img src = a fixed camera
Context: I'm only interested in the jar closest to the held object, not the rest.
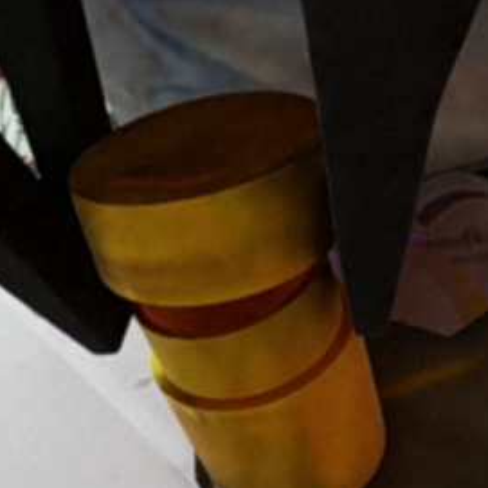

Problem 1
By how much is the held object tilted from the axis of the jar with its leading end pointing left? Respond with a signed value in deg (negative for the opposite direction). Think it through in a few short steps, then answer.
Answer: Leading end at [220, 228]
10 mm back along its center line: [198, 146]
If it were straight, that would be at [189, 150]
The difference has a component of 10.4 px right
At about 9.62 px/mm, that's 10.4 / 9.62 = 1.1 mm
Its top leans asin(1.1 / 10) = 6° that way, so its leading end points left
Answer: 6

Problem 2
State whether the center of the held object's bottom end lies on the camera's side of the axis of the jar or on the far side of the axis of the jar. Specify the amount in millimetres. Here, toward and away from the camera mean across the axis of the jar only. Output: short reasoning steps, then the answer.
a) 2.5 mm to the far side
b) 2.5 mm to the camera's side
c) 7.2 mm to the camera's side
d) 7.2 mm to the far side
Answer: Leading end at [220, 228], jar at [224, 267]
Gap along the axis ≈ 6.7 mm
Pushed straight on, it lands at [238, 274]
Its miss has a component of 11.9 px towards the camera
Scale that way ≈ 4.74 px/mm
Offset = 11.9 / 4.74 = 2.5 mm
Answer: b

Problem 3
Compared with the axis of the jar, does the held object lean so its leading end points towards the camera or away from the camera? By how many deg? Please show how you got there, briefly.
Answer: If it were straight, the held object would be seen about 60° from end-on
It's seen about 62° from end-on
Its top leans 62 - 60 = 2° away from the camera, so its leading end points towards the camera
Answer: towards, 2°

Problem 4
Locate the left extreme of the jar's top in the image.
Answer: [129, 305]

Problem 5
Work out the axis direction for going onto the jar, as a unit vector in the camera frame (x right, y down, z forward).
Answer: [0.34, 0.78, 0.52]

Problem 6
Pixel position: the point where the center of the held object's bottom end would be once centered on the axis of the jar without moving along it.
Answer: [206, 222]

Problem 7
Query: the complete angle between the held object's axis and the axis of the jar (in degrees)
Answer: 7°

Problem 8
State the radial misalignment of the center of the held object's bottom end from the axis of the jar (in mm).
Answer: 2.8 mm
